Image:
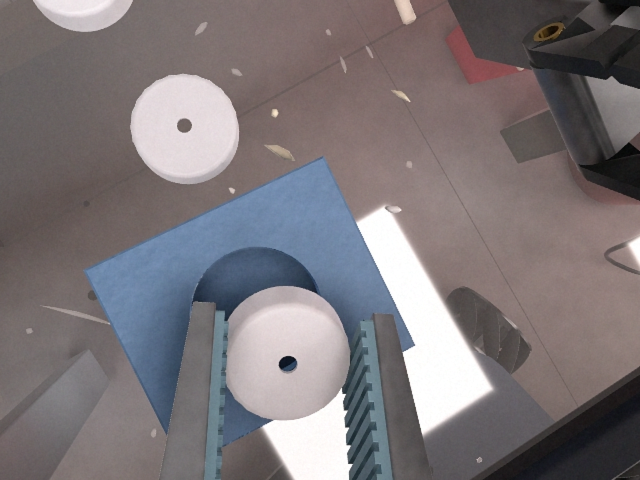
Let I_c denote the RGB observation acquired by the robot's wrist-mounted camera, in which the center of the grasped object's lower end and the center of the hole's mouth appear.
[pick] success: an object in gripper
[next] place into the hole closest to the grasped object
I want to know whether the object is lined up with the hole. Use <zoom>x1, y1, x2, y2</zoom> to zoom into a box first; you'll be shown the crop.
<zoom>110, 170, 420, 480</zoom>
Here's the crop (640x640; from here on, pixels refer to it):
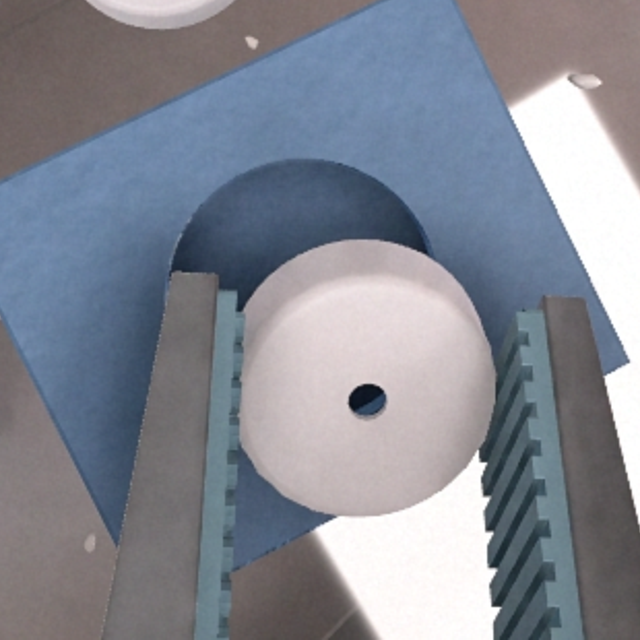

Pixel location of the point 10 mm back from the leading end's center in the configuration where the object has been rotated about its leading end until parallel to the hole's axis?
x=365, y=374

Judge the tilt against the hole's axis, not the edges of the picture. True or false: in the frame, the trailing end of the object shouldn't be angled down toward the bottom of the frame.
True

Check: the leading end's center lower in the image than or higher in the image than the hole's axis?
Lower

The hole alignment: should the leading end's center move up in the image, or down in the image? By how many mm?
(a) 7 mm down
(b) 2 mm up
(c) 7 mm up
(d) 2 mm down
c

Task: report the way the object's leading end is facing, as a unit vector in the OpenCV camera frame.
[-0.14, -0.23, 0.96]

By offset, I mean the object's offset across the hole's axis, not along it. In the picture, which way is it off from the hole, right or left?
right

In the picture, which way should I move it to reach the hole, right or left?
left

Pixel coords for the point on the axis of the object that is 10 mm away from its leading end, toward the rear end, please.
x=366, y=396

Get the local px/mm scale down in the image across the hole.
7.9

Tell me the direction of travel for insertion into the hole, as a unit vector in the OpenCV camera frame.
[-0.13, 0.02, 0.99]

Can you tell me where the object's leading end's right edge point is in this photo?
x=484, y=358

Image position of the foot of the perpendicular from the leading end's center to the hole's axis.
x=307, y=304

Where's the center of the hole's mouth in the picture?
x=304, y=295

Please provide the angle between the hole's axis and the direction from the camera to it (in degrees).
6°

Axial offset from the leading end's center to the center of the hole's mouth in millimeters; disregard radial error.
Can't tell exactly when looking along the axis: about 0 to 14 mm. A look from the side would settle it.

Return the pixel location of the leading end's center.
x=358, y=361

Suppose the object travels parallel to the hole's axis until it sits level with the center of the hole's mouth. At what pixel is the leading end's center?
x=352, y=348
